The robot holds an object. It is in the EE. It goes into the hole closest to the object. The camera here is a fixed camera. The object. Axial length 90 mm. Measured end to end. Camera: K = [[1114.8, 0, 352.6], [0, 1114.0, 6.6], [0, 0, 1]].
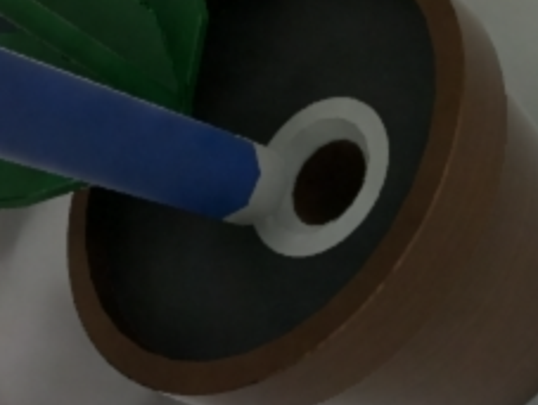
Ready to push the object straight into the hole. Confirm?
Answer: No. Swing the object's back end 9° up in the image and 7° farther from the camera, pivoting on its leading end. Shift the object 5 mm up in the image and 3 mm closer to the camera. Then slide it straight in.

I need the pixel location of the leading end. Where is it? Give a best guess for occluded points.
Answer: [261, 187]

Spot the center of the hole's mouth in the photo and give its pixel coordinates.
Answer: [317, 174]

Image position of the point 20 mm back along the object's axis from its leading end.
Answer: [153, 152]

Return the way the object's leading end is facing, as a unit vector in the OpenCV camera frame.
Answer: [0.56, 0.33, 0.76]

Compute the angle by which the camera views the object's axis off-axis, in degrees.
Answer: 41

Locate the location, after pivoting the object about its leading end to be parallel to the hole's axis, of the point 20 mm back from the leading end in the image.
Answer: [154, 121]

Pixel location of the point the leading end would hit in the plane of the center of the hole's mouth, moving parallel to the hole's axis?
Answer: [279, 198]

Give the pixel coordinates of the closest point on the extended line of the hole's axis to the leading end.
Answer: [299, 162]
